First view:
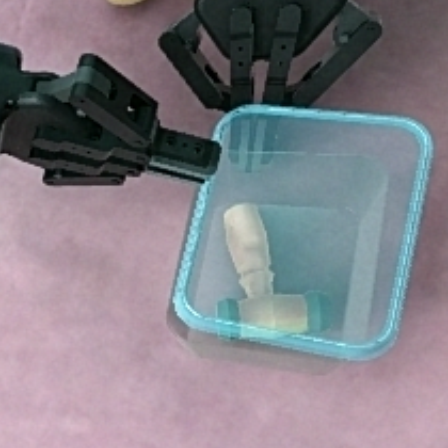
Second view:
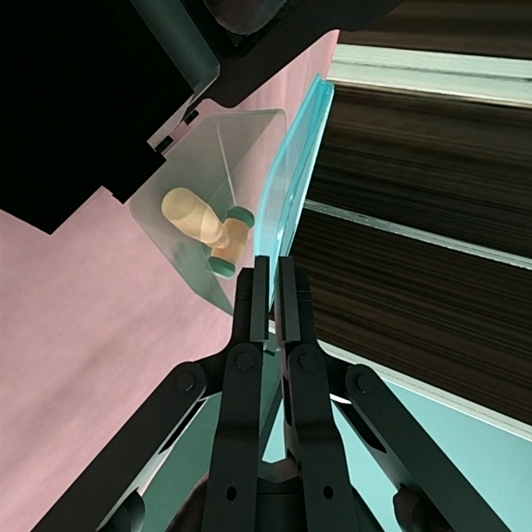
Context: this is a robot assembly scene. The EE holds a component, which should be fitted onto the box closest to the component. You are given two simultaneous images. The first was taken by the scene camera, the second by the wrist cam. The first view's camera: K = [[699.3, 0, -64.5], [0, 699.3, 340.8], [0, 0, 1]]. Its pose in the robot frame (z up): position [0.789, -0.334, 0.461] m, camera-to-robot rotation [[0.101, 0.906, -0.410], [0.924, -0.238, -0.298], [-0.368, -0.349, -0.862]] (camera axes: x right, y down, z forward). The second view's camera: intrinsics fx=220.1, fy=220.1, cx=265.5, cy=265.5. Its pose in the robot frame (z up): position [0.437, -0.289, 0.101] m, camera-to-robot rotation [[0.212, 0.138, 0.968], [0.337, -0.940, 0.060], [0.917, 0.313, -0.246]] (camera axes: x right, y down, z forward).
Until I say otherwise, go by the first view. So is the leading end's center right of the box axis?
Yes

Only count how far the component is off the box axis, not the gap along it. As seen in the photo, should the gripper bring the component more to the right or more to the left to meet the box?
It should bring it more to the left.

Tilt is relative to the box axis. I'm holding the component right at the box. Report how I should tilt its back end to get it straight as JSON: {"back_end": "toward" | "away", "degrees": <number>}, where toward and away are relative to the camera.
{"back_end": "away", "degrees": 7}

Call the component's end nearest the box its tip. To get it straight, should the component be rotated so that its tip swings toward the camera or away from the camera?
Toward the camera

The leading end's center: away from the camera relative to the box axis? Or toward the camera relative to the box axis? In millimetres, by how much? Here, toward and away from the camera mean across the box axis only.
8.4 mm away

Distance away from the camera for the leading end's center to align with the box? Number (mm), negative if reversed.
-8.4

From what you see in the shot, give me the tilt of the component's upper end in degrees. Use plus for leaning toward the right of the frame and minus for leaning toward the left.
5°

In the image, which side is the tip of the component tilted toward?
Left

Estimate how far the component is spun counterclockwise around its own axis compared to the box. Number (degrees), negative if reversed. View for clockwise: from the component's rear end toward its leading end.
-2

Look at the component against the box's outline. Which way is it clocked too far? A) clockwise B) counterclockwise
A
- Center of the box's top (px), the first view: (274, 248)
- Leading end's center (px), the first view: (298, 226)
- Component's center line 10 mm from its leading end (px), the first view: (301, 220)
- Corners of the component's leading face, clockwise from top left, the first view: (220, 105), (438, 124), (390, 368), (166, 323)
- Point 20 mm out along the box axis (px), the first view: (276, 232)
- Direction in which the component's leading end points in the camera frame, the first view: [0.32, 0.23, 0.92]
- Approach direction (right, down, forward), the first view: [0.37, 0.35, 0.86]
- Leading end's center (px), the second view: (280, 221)
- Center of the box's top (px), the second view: (259, 235)
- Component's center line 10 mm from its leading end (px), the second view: (293, 224)
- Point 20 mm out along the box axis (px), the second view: (284, 242)
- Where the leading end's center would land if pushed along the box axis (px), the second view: (264, 216)
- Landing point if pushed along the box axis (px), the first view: (297, 237)

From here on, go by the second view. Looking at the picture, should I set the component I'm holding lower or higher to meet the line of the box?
lower

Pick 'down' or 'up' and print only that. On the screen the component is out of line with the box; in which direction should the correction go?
down

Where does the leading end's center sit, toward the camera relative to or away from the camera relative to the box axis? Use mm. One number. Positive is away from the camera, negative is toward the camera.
-0.4
